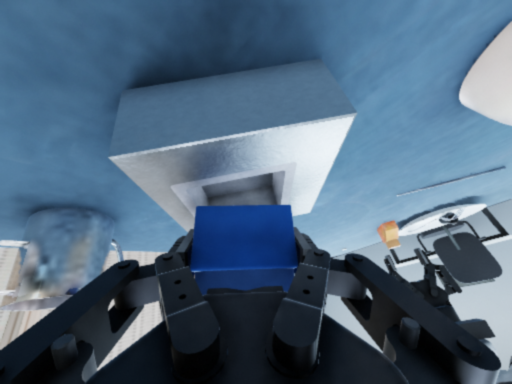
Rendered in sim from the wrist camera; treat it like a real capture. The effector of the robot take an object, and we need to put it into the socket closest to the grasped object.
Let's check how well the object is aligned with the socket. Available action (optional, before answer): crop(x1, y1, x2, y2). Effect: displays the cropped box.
crop(170, 150, 400, 380)
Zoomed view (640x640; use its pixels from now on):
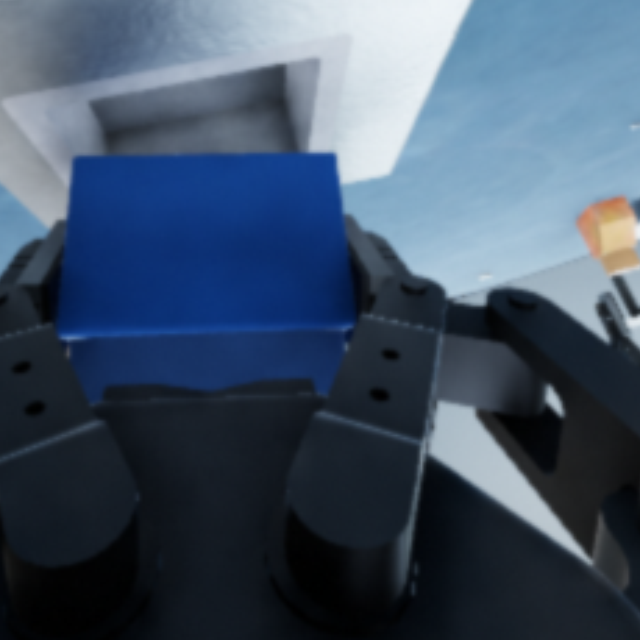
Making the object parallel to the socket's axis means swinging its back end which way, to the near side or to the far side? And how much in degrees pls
Near side, 4°
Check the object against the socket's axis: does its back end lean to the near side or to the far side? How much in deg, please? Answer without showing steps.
Far side, 4°
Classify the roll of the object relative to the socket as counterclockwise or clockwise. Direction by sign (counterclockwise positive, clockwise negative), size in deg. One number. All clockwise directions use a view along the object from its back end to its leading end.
-5
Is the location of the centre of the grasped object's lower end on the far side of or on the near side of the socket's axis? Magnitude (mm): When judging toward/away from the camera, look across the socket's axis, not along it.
Far side, 13 mm
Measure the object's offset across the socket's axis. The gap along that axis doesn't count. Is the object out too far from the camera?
Yes
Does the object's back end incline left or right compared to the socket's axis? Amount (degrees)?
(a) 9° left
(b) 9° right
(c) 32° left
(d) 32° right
a
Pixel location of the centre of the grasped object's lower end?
(206, 194)
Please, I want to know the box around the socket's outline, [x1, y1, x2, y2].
[41, 55, 321, 209]
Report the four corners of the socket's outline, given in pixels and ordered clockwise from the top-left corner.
(41, 109), (321, 55), (305, 170), (111, 209)
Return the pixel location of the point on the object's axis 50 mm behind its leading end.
(208, 388)
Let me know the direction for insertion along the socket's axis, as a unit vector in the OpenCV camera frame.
[-0.20, -0.85, 0.49]
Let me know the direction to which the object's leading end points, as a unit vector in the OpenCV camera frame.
[-0.04, -0.90, 0.43]
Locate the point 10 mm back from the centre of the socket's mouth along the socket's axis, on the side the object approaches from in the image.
(204, 178)
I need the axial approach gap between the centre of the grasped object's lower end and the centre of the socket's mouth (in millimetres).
9 mm
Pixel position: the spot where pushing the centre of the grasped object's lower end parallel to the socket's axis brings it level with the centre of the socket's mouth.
(201, 166)
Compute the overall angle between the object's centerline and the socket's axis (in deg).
10°
